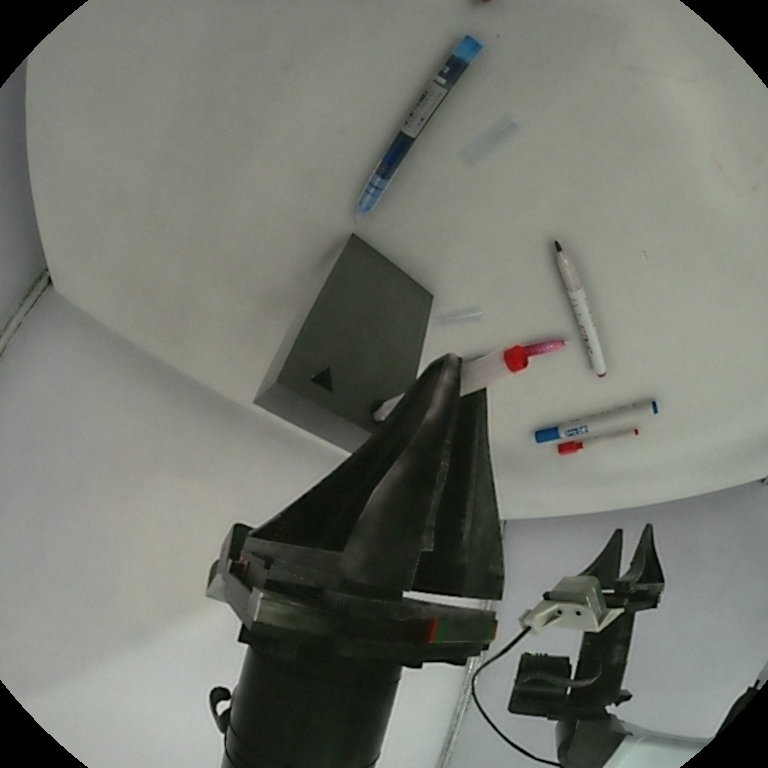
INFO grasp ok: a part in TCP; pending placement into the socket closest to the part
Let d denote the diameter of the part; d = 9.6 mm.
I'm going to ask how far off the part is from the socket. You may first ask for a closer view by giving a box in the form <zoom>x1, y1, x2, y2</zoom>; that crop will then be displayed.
<zoom>320, 370, 420, 470</zoom>
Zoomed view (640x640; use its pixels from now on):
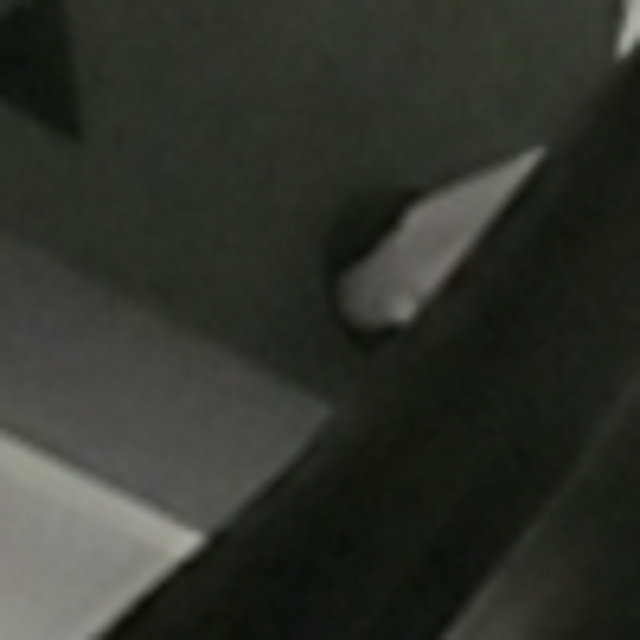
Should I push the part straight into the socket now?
Not yet. Swing the part's rear end 3° away from the viewer, pivoting on its leading end. Shift the part 5.9 mm away from the viewer. Then push it straight in.
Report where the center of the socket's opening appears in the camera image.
(403, 278)
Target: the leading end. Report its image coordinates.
(356, 301)
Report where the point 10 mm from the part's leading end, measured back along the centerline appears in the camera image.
(430, 271)
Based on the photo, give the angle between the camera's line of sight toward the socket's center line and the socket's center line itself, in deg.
40
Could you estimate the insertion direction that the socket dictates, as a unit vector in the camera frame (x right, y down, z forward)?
[-0.60, 0.29, 0.74]
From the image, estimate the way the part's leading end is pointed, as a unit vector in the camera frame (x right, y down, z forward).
[-0.55, 0.29, 0.78]
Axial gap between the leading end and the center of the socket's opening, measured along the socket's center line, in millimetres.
1.0 mm
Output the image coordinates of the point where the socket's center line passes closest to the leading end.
(410, 276)
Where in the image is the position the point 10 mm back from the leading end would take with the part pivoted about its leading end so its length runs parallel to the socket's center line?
(437, 271)
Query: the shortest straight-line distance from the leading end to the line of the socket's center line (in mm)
5.9
